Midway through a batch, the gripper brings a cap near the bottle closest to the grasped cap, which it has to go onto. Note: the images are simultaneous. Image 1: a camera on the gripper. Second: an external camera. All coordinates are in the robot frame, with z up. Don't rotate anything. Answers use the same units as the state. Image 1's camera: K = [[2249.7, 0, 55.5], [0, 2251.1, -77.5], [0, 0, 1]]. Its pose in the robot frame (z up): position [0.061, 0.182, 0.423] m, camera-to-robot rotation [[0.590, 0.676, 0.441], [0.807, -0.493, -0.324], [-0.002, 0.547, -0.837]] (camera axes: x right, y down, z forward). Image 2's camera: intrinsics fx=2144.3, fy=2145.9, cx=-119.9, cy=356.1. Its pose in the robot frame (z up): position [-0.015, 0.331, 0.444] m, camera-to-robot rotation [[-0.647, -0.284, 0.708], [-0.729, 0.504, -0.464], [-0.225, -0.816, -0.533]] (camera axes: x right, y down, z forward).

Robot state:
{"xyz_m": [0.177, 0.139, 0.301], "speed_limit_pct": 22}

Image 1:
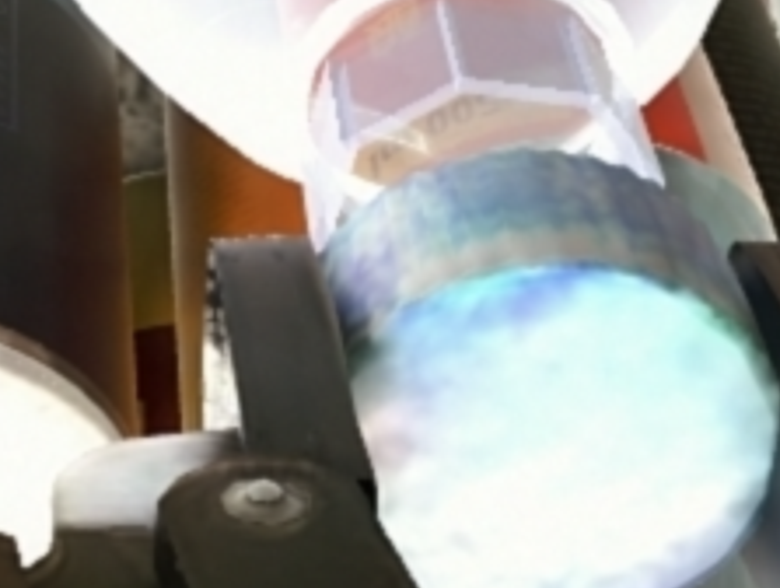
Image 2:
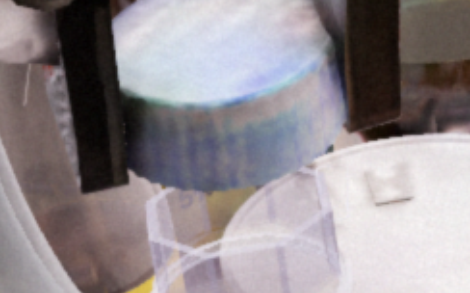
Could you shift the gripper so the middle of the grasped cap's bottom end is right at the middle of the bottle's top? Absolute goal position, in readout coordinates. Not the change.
[0.177, 0.139, 0.287]

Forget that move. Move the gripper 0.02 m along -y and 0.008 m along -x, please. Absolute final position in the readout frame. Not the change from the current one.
[0.169, 0.119, 0.301]
